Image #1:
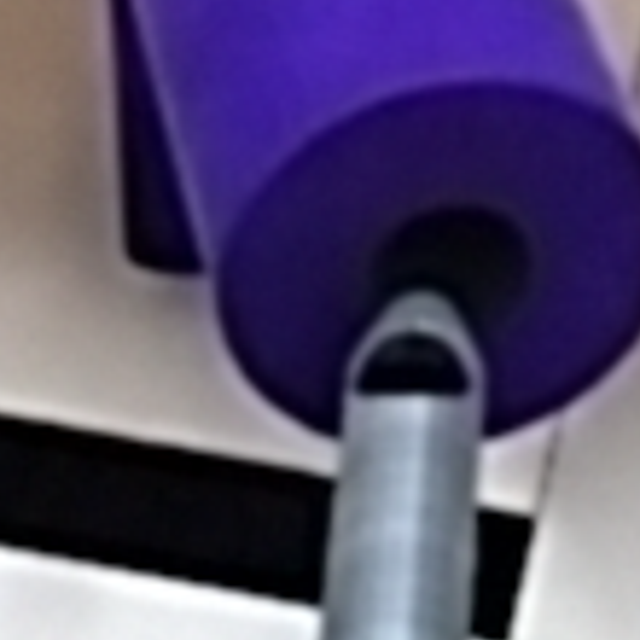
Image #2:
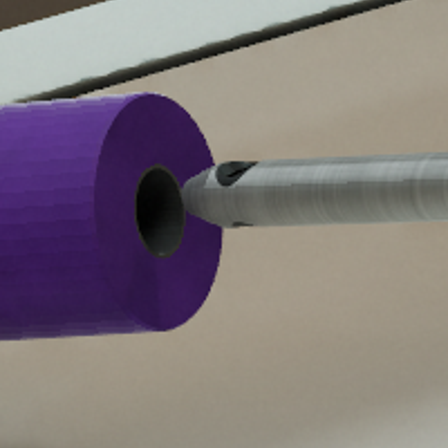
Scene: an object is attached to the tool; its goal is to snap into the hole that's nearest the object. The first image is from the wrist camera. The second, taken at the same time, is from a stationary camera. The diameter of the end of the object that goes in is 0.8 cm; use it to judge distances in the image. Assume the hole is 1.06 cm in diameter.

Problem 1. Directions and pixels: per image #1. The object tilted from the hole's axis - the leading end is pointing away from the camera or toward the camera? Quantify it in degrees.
Away, 7°

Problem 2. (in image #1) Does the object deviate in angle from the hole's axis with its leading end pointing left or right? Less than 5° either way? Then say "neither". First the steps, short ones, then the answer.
Leading end at (422,320)
20 mm back along its center line: (403,525)
If it were straight, that would be at (497,536)
The difference has a component of 84.2 px left
At about 18.17 px/mm, that's 84.2 / 18.17 = 4.6 mm
Its back end leans asin(4.6 / 20) = 13° that way, so its leading end points right
Answer: Right

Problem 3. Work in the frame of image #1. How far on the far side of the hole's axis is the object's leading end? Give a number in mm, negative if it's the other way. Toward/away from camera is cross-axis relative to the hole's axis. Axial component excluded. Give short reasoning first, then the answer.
Image #1: leading end at (422,320), hole at (450,274)
Image #2: leading end at (193,196), hole at (159,211)
Let g be the gap along the axis, d the offset away from image #1's camera, and s the offset to the right in image #1
s ≈ -2.6 mm
In image #1 it looks 2.0 mm out along the axis: 0.62 g + 0.78 d + 0.01 s = 2.0
In image #2 it looks -1.5 mm across the axis (down is positive): 0.83 d - 0.55 s = -1.5
Solving: g = 7.7 mm, d = -3.5 mm
Answer: -3.5

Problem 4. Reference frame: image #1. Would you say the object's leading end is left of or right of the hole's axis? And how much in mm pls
Left, 2.6 mm
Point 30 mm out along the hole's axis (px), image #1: (566,590)
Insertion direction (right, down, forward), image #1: [-0.24, -0.74, 0.62]
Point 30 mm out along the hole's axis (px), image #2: (370,195)
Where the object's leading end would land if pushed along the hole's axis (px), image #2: (140,200)
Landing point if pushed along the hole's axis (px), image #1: (395,246)

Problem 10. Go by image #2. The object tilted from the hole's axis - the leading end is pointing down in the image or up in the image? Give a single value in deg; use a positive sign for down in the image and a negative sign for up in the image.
-1
